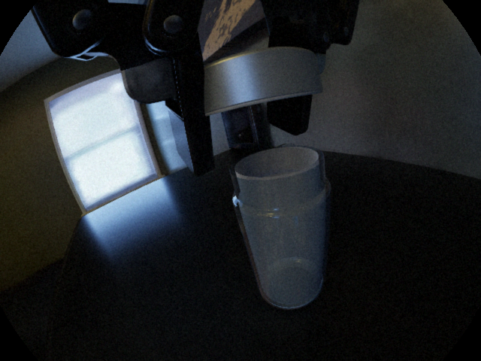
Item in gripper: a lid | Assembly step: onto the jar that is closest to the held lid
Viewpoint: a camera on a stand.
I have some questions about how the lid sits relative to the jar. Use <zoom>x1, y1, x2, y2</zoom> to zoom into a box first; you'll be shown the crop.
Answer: <zoom>170, 30, 420, 280</zoom>
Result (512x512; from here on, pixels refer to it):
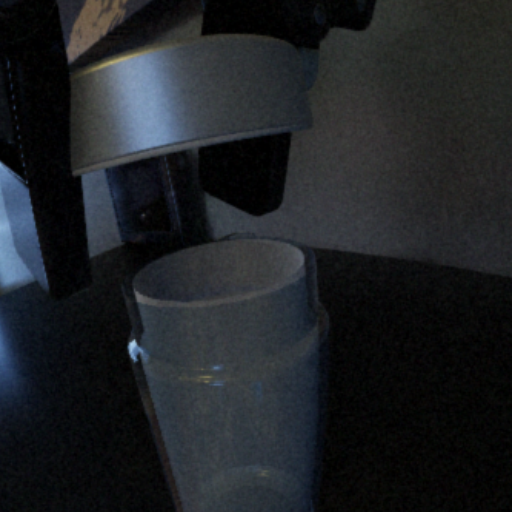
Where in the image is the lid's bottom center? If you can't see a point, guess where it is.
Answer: (181, 149)
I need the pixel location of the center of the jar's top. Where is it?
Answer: (225, 315)
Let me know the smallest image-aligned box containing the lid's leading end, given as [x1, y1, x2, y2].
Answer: [50, 128, 314, 183]
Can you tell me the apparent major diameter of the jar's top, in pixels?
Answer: 198 px
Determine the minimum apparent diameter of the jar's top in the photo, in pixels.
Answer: 91 px
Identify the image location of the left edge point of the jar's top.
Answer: (129, 330)
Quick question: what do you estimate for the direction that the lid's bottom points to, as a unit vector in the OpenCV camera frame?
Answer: [0.23, 0.89, 0.38]
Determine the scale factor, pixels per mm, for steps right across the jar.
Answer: 4.7
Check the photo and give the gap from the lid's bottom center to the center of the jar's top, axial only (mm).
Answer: 34.8 mm
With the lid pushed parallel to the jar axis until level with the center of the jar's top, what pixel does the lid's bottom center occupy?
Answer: (216, 333)
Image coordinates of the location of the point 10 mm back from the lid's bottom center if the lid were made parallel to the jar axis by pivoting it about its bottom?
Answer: (168, 92)
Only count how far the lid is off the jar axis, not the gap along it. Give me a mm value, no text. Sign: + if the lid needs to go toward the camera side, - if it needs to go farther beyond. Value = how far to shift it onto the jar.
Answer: -7.3
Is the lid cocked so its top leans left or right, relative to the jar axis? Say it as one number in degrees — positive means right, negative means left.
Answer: -1
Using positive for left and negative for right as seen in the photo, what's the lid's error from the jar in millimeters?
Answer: +2.4 mm
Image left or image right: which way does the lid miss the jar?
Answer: Image left
